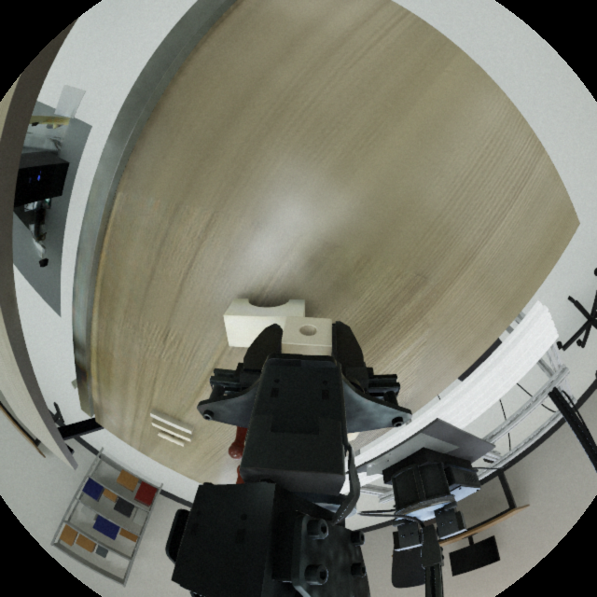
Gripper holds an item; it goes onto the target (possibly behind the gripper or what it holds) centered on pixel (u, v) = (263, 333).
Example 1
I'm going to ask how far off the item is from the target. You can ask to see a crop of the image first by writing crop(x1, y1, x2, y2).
crop(190, 150, 490, 450)
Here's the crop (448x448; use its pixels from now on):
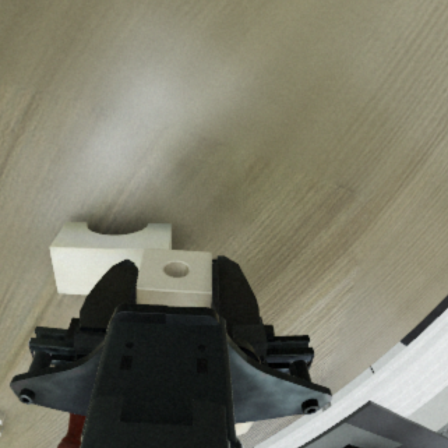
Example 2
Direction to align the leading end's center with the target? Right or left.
Left
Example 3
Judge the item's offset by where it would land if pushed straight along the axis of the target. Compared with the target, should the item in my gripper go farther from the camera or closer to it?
It should go farther from the camera.
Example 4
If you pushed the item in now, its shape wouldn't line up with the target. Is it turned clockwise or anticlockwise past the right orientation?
It's turned clockwise past it.
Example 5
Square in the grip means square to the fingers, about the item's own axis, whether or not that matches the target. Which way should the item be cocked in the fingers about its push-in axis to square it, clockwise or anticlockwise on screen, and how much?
anticlockwise, 3°
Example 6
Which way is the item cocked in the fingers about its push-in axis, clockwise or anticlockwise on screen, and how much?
clockwise, 3°
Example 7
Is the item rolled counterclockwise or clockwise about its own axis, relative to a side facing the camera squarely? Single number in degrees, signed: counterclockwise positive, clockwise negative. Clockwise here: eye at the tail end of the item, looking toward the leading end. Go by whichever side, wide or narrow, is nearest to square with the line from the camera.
0
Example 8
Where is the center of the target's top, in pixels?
[109, 273]
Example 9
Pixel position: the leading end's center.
[175, 274]
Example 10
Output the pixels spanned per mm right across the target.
2.0
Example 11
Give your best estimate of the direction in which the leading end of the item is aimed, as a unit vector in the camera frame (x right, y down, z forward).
[0.07, -0.48, 0.87]
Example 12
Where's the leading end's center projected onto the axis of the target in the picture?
[105, 286]
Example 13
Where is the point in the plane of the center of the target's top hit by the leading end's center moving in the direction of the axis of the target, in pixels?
[176, 261]
